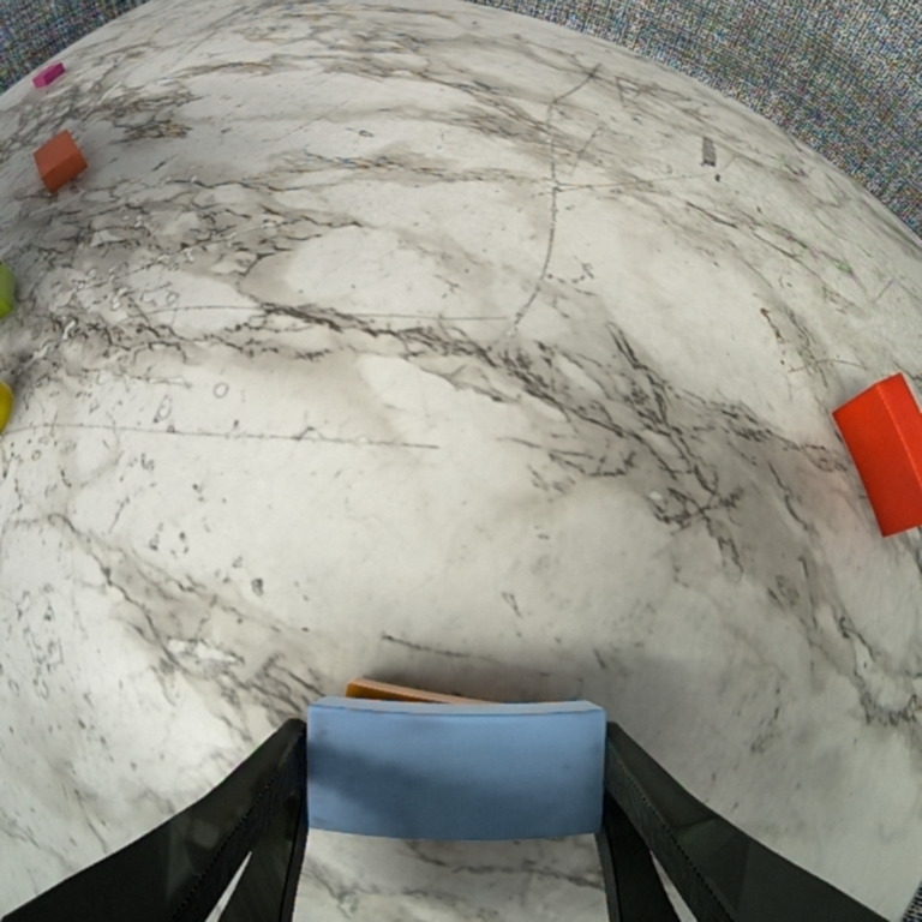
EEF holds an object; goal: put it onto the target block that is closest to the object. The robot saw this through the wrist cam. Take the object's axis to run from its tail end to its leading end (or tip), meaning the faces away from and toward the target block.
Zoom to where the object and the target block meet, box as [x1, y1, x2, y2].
[200, 442, 680, 922]
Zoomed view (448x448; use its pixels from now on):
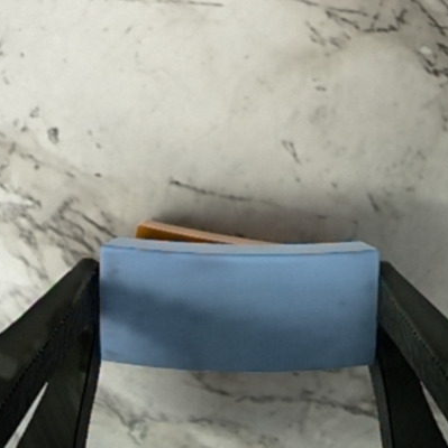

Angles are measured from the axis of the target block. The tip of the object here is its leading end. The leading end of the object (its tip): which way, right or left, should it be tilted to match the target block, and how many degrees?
Left, 4°

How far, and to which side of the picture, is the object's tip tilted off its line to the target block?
4° to the right

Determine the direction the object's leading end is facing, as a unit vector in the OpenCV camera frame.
[-0.01, 0.35, 0.94]

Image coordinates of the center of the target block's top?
(237, 296)

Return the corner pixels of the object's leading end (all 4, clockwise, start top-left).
(116, 236), (362, 240), (358, 344), (116, 340)

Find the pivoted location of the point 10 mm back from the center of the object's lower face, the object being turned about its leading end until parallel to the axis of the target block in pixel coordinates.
(241, 310)

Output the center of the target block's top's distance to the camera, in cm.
12.1 cm

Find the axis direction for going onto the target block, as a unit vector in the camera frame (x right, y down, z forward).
[-0.08, 0.34, 0.94]

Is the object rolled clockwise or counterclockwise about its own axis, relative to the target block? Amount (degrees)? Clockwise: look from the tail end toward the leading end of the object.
counterclockwise, 9°

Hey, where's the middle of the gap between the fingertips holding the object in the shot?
(239, 283)

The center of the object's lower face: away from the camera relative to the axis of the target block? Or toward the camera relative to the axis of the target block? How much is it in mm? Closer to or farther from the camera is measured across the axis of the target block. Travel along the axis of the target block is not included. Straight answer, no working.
toward, 1.7 mm

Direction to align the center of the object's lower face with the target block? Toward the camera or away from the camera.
away

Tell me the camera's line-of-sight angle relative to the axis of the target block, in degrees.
17°

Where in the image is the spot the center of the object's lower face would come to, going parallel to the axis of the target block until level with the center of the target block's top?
(236, 290)

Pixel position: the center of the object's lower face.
(238, 298)

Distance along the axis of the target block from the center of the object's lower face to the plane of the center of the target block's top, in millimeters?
7.8 mm

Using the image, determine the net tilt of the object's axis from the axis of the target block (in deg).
4°
